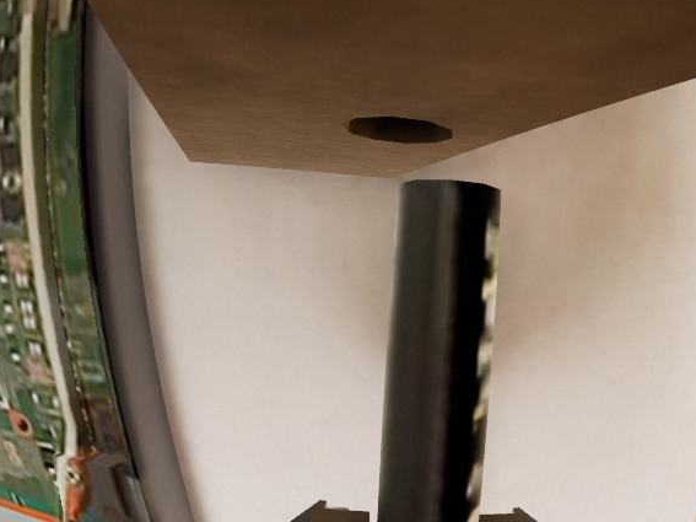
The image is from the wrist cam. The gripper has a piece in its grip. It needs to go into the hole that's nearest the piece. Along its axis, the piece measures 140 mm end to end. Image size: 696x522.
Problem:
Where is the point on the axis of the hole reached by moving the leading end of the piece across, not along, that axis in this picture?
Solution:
(396, 183)
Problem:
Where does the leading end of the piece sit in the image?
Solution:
(451, 186)
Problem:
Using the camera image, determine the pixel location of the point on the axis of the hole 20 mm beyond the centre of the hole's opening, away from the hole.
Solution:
(386, 347)
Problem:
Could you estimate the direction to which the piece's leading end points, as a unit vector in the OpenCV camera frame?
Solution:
[0.06, -1.00, -0.02]
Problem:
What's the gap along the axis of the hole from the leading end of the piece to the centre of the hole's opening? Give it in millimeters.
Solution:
4.9 mm
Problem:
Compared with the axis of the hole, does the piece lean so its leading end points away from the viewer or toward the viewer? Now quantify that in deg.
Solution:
1 degree toward
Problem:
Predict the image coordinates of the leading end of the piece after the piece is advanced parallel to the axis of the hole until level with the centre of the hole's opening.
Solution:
(454, 134)
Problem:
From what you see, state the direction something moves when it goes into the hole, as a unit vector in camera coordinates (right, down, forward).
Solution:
[0.06, -1.00, 0.00]
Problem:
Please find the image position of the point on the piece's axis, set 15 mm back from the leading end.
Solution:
(441, 349)
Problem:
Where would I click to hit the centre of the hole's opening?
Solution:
(399, 131)
